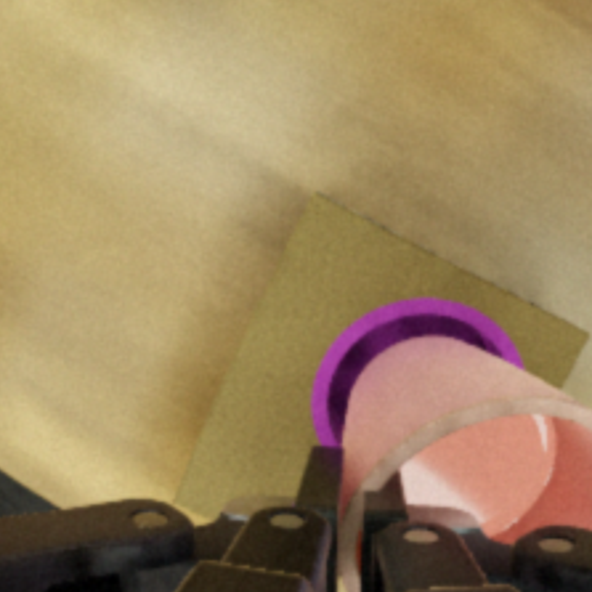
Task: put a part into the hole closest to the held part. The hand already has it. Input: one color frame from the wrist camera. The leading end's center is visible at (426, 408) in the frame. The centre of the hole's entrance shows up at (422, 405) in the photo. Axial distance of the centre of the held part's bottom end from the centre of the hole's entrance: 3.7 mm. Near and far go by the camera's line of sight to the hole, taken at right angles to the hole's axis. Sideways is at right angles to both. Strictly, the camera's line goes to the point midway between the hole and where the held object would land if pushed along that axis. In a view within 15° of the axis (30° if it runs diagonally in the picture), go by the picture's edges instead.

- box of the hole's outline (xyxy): [327, 314, 513, 486]
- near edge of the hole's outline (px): (384, 322)
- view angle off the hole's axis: 24°
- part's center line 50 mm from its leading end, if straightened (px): (467, 493)
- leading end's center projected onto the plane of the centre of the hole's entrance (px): (424, 404)

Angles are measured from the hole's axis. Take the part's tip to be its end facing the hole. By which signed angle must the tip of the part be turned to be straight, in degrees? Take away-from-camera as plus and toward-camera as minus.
+3°

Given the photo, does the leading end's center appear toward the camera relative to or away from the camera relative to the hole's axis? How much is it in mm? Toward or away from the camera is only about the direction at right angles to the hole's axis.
toward, 0.2 mm
